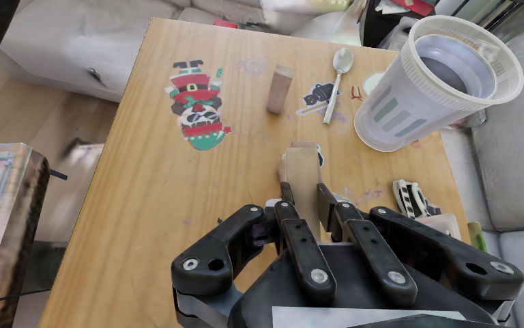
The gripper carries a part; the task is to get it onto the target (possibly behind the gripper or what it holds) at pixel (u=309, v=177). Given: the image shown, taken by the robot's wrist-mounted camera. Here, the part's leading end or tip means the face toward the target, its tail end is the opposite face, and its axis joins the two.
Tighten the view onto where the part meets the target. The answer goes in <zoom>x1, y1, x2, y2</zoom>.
<zoom>220, 70, 450, 300</zoom>
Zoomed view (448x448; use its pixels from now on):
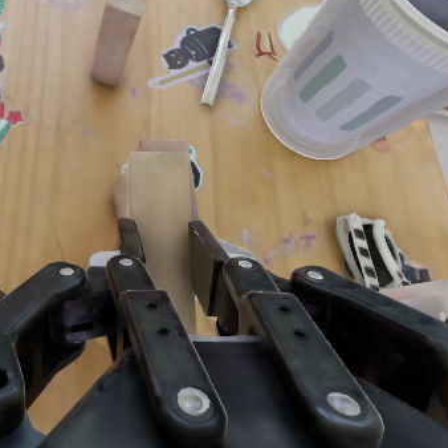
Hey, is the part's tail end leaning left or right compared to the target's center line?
Left
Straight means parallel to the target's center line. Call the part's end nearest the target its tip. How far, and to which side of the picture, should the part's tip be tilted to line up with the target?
7° to the left
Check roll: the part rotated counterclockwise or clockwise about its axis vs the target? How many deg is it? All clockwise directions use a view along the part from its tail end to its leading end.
4° clockwise
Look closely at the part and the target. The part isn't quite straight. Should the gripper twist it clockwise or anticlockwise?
anticlockwise
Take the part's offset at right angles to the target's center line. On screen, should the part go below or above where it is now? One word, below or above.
above
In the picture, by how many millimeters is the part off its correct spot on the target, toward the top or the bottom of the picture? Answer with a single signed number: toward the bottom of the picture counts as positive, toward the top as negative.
+19.0 mm
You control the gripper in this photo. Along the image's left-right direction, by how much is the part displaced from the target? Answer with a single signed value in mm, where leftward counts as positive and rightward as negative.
+12.6 mm
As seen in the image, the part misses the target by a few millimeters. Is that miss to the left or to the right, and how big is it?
To the left, 12.6 mm
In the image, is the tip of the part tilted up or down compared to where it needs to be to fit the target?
up
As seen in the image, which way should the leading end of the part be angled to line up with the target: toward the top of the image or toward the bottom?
bottom
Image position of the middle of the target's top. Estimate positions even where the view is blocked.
(174, 210)
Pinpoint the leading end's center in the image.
(155, 245)
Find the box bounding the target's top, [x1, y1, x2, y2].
[139, 138, 213, 294]
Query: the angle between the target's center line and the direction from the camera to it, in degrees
26
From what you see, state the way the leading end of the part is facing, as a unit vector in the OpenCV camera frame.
[0.01, 0.26, 0.96]
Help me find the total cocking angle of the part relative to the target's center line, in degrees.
10
